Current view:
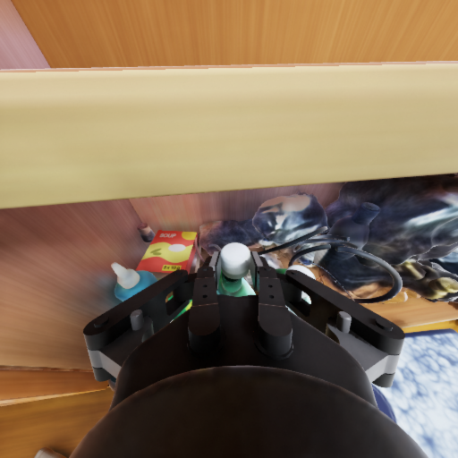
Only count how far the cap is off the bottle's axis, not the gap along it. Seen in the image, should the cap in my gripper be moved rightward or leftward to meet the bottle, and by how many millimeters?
Leftward, 3.7 mm

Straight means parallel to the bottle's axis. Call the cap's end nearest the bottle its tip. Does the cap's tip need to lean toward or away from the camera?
It needs to lean away from the camera.

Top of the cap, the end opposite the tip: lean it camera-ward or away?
Camera-ward

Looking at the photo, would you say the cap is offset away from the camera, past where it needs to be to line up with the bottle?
Yes

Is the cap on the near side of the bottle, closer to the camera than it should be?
No
